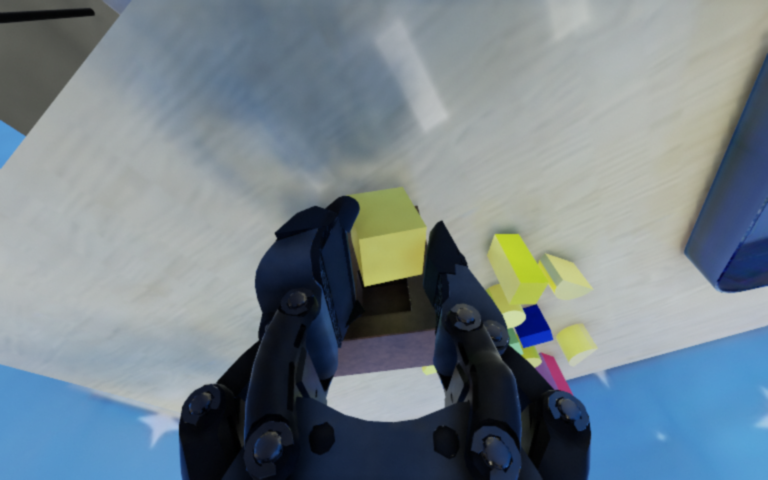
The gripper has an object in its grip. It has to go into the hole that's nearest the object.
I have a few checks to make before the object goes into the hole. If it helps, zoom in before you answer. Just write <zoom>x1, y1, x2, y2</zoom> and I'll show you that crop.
<zoom>310, 160, 510, 360</zoom>
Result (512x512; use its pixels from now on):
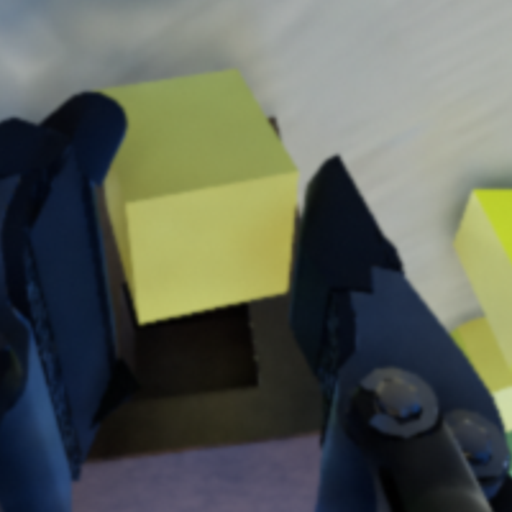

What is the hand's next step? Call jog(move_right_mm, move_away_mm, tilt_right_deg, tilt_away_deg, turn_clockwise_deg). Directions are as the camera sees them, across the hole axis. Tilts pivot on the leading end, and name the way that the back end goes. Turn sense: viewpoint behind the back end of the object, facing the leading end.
jog(-4.7, 0.3, -7, 2, 12)

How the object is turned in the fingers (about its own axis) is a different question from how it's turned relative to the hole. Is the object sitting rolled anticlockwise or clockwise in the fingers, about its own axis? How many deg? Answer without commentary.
anticlockwise, 17 degrees

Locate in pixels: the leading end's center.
(191, 247)

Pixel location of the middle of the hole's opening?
(185, 330)

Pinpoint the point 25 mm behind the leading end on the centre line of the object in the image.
(189, 143)

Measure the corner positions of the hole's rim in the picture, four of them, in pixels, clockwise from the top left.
(120, 283), (242, 267), (260, 386), (118, 404)

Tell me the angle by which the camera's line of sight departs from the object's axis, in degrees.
45 degrees

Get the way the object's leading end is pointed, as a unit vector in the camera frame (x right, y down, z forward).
[0.02, 0.74, 0.67]

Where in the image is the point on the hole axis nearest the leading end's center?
(167, 251)

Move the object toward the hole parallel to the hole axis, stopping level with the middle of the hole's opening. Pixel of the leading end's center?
(206, 327)
